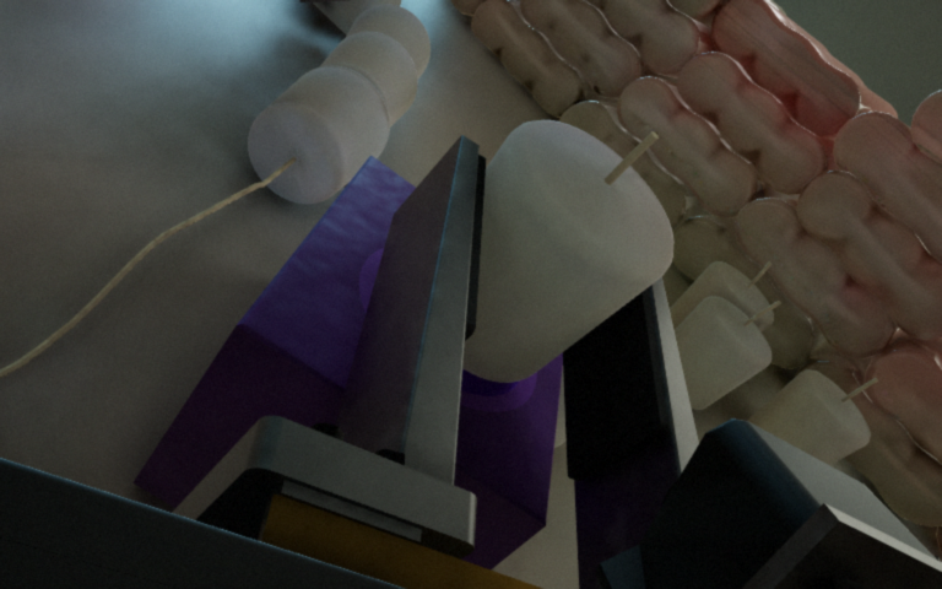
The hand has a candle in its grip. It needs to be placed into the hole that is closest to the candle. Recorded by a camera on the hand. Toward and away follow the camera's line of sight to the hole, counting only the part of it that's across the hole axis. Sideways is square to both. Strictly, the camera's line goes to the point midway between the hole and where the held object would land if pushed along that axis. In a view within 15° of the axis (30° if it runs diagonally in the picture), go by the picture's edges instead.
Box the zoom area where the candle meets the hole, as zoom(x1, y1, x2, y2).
zoom(270, 0, 790, 520)
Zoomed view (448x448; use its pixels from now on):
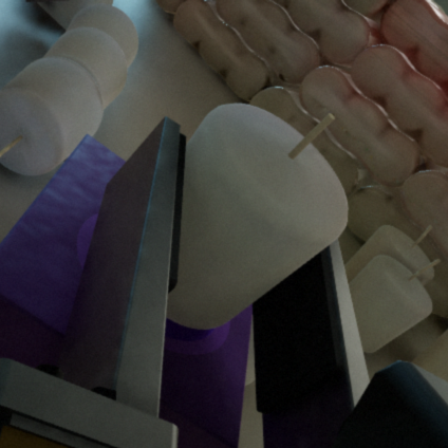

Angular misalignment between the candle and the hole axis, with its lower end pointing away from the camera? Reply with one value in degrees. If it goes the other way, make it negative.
8

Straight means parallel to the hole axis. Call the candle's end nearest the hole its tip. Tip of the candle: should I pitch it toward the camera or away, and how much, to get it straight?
Toward, 8°

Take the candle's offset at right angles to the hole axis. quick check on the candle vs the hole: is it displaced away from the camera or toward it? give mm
away from the camera, 1.7 mm

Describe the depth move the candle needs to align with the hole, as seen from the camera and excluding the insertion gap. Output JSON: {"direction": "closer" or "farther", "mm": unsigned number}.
{"direction": "closer", "mm": 1.7}
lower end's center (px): (178, 274)
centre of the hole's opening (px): (157, 278)
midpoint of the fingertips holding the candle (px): (221, 206)
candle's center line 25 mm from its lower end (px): (236, 213)
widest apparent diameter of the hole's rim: 152 px
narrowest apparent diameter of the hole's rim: 83 px
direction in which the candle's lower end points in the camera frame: [-0.53, 0.58, 0.62]
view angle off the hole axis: 57°
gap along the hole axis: 0.41 cm
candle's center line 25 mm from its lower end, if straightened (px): (239, 207)
